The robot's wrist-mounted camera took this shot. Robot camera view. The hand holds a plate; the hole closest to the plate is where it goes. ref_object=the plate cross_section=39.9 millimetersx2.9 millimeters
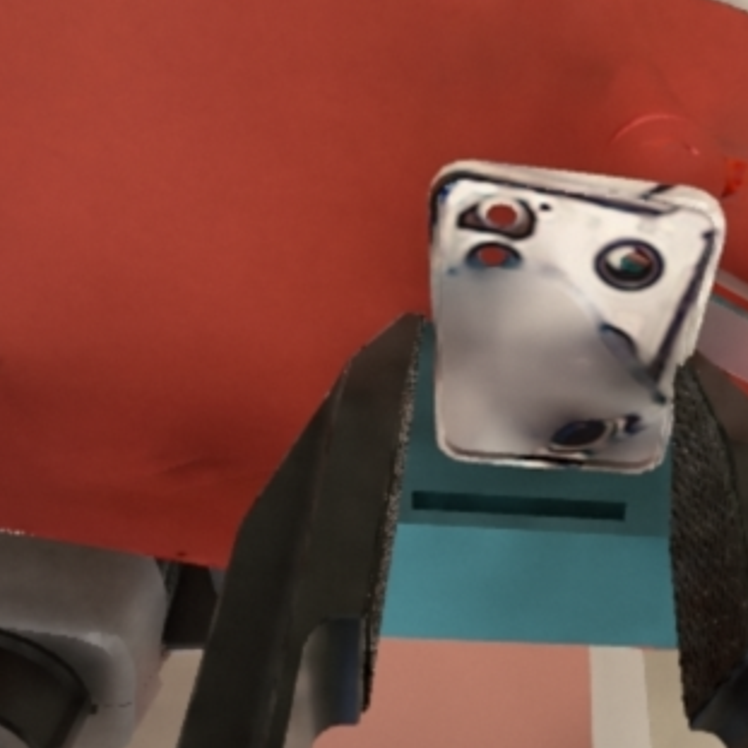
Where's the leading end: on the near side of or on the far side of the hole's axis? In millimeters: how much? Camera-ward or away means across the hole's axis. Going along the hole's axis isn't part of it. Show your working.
Leading end at [549, 462], hole at [520, 505]
Gap along the axis ≈ 13.8 mm
Pushed straight in, it lands at [543, 515]
Its miss has a component of 7.3 px to the near side
Scale that way ≈ 3.93 px/mm
Offset = 7.3 / 3.93 = 1.9 mm
Final answer: Near side, 1.9 mm
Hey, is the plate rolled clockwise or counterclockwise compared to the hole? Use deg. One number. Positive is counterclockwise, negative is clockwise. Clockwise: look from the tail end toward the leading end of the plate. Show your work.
Across its leading end, its midline runs from [449, 454] to [647, 469]
Matched to the hole, that would run from [449, 456] to [647, 467]
So it's rolled about 1° clockwise
Final answer: -1
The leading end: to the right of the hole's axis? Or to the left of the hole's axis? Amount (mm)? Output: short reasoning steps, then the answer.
Leading end at [549, 462], hole at [520, 505]
Gap along the axis ≈ 13.8 mm
Pushed straight in, it lands at [543, 515]
Its miss has a component of 23.8 px right
Scale that way ≈ 5.26 px/mm
Offset = 23.8 / 5.26 = 4.5 mm
Final answer: Right, 4.5 mm
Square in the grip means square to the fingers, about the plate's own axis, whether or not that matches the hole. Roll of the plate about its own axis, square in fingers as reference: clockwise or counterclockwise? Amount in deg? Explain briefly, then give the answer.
Across its leading end, its midline runs from [449, 454] to [647, 469]
Square in the fingers, that would run from [449, 458] to [647, 465]
So it's rolled about 3° clockwise
Final answer: Clockwise, 3°
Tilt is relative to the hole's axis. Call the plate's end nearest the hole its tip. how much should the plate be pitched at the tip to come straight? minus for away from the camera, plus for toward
+12°
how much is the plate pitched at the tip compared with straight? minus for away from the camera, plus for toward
-12°
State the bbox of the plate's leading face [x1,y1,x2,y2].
[448, 448, 648, 475]
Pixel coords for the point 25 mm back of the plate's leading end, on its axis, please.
[561, 372]
